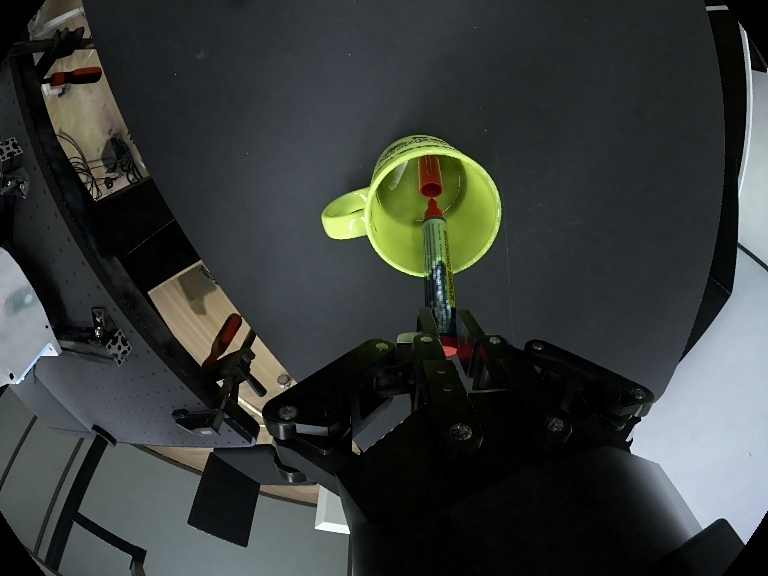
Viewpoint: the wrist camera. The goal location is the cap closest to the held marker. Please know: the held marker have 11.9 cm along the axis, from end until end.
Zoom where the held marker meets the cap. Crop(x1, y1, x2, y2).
crop(370, 160, 470, 260)
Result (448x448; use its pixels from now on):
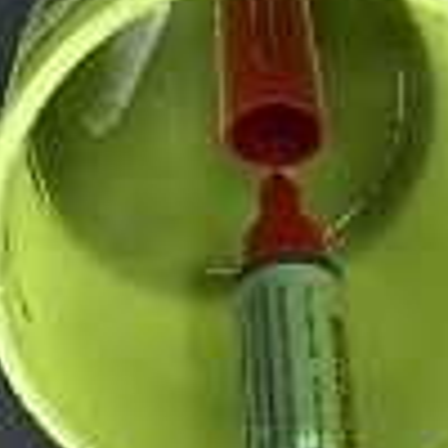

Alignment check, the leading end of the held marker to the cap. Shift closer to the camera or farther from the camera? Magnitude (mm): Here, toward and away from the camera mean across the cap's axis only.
Closer, 1.6 mm

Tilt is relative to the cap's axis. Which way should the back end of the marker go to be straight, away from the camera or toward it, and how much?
Away from the camera, 6 degrees.

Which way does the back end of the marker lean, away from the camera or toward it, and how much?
Toward the camera, 6 degrees.

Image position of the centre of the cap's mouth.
(274, 135)

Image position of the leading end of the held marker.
(276, 170)

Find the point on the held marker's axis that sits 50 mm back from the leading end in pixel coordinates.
(298, 401)

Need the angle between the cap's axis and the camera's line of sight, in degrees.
47 deg

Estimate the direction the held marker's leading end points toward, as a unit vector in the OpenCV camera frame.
[0.04, -0.85, 0.52]

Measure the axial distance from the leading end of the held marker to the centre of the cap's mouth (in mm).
6.8 mm

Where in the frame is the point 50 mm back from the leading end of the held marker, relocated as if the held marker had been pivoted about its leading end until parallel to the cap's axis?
(296, 423)

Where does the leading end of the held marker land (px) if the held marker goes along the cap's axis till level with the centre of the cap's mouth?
(274, 141)

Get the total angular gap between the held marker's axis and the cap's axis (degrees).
6 deg
